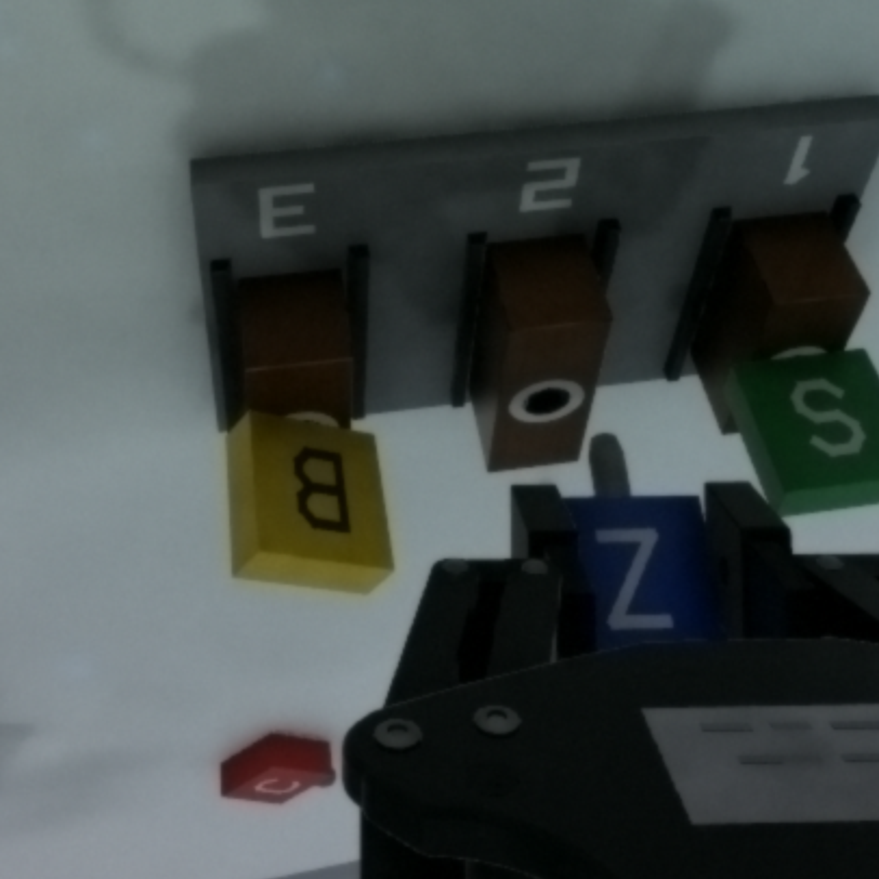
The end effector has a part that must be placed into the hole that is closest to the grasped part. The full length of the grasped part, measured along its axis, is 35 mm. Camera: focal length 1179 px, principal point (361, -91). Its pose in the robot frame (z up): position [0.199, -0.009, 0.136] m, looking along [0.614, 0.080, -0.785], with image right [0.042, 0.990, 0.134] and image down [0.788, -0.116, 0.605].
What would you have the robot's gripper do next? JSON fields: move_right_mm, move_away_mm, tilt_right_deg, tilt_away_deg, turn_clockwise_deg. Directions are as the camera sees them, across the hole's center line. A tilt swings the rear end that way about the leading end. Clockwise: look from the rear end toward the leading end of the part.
{"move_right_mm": -7.8, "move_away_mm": 7.3, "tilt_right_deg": 8, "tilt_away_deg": -4, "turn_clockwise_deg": 0}
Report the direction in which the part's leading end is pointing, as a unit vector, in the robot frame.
[-0.10, 0.12, -0.99]
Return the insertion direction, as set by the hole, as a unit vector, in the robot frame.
[0.00, 0.00, -1.00]
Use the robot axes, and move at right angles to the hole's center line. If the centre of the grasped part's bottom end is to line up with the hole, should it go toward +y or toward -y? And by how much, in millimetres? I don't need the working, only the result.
6.0 mm -y
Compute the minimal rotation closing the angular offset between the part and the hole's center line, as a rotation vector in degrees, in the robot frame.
[-7, -6, 0]
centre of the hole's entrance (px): (546, 401)
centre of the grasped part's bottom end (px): (603, 437)
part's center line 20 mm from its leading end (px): (624, 566)
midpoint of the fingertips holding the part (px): (629, 542)
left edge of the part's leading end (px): (588, 439)
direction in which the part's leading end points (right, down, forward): [-0.02, -0.69, 0.72]
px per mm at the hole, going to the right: 5.5
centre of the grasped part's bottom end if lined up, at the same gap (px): (565, 468)
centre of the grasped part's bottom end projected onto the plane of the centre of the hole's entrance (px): (582, 370)
